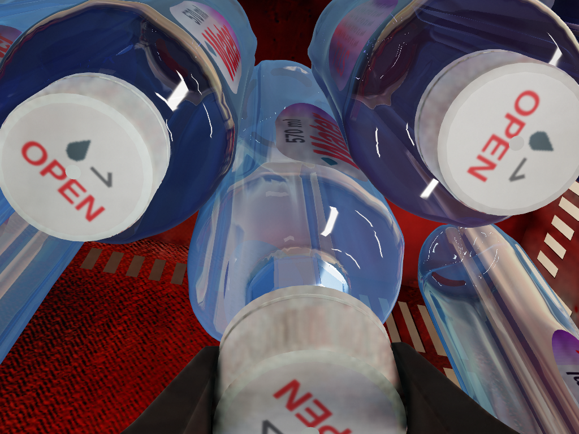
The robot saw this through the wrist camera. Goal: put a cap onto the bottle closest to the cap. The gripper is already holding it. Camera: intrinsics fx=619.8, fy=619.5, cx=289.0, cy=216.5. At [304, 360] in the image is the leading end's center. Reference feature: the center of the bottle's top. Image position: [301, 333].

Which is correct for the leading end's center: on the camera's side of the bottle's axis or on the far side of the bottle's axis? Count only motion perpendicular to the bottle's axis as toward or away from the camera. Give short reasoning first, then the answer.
Leading end at [304, 360], bottle at [301, 333]
Gap along the axis ≈ 23.7 mm
Pushed straight on, it lands at [299, 296]
Its miss has a component of 37.0 px towards the camera
Scale that way ≈ 3.85 px/mm
Offset = 37.0 / 3.85 = 9.6 mm
Answer: Camera's side
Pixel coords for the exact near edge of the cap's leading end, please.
[298, 284]
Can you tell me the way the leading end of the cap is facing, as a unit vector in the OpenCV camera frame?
[-0.02, -0.38, 0.92]
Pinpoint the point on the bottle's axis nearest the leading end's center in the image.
[306, 402]
